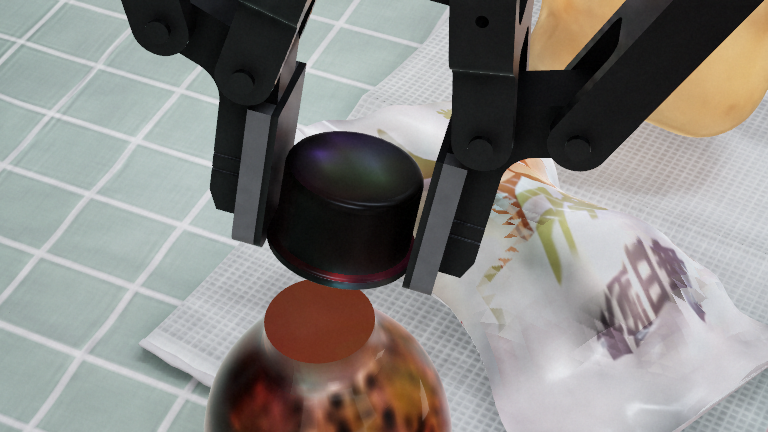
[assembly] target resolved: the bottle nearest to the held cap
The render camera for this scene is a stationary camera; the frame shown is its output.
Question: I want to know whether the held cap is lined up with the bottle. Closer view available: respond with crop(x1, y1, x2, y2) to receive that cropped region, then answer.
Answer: crop(200, 132, 500, 432)
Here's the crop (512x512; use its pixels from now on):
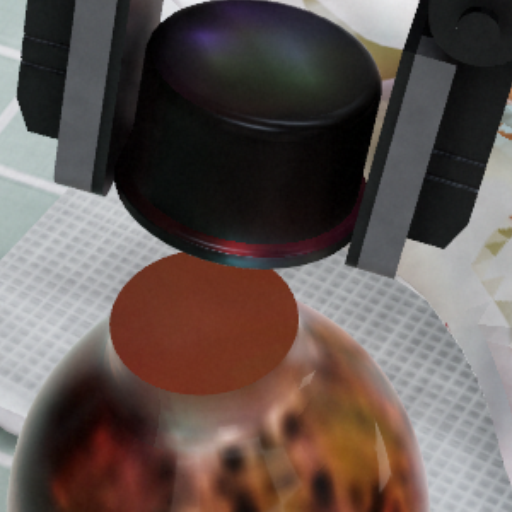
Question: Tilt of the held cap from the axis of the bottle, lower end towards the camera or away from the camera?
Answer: Towards
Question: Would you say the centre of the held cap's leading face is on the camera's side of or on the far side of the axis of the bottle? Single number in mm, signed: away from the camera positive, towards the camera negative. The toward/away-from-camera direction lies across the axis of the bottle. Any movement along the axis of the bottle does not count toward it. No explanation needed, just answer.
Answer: 1.3
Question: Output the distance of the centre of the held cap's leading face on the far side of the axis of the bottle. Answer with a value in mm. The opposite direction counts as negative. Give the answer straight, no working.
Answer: 1.3
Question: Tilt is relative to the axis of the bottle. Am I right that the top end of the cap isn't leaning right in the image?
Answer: No
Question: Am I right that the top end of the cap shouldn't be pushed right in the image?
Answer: Yes
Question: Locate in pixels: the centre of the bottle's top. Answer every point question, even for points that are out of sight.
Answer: (204, 319)
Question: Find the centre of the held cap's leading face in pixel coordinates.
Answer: (240, 189)
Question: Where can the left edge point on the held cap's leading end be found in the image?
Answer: (113, 177)
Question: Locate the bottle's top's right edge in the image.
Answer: (299, 312)
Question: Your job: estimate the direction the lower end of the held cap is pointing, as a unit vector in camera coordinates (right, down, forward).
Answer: [-0.17, 0.81, 0.57]
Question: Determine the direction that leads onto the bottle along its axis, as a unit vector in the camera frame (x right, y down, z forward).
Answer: [0.02, 0.70, 0.72]
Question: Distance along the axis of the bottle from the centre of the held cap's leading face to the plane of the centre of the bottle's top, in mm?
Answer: 24.5 mm
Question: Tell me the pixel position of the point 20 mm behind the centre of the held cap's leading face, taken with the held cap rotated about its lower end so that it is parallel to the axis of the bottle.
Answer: (234, 80)
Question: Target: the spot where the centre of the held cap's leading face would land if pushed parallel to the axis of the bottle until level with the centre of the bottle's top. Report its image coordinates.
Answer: (247, 309)
